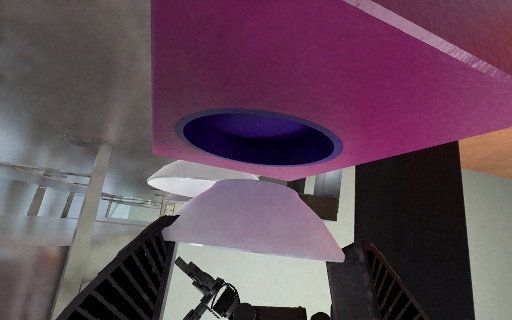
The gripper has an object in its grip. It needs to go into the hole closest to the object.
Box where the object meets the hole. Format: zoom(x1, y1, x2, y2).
zoom(100, 40, 350, 290)
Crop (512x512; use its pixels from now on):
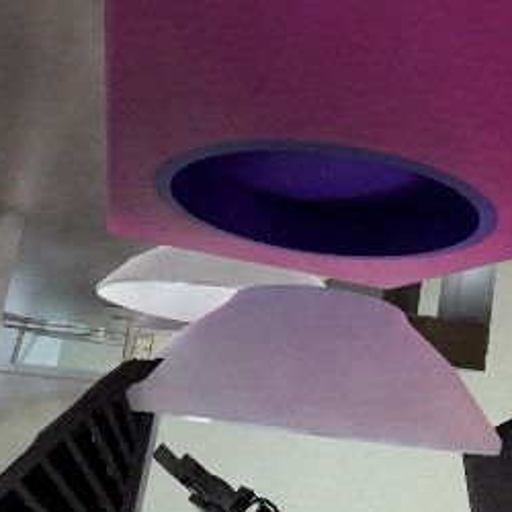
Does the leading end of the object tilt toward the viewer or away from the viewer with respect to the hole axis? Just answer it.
away
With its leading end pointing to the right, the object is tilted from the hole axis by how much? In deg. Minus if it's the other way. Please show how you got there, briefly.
Leading end at (318, 310)
20 mm back along its center line: (306, 411)
If it were straight, that would be at (306, 411)
The difference has a component of 0.1 px to the right
At about 5.13 px/mm, that's 0.1 / 5.13 = 0.0 mm
Its back end leans asin(0.0 / 20) = 0° that way
Answer: 0
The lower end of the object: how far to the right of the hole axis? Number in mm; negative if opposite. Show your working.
Leading end at (318, 310), hole at (323, 217)
Gap along the axis ≈ 19.2 mm
Pushed straight in, it lands at (328, 222)
Its miss has a component of 6.2 px to the right
Scale that way ≈ 4.68 px/mm
Offset = 6.2 / 4.68 = 1.3 mm
Answer: 1.3
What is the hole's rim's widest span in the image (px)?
311 px
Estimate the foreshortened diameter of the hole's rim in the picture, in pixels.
100 px
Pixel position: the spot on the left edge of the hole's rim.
(174, 199)
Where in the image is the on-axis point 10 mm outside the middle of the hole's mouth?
(317, 263)
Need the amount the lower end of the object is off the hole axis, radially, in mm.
3.2 mm
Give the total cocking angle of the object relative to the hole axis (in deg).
6 degrees
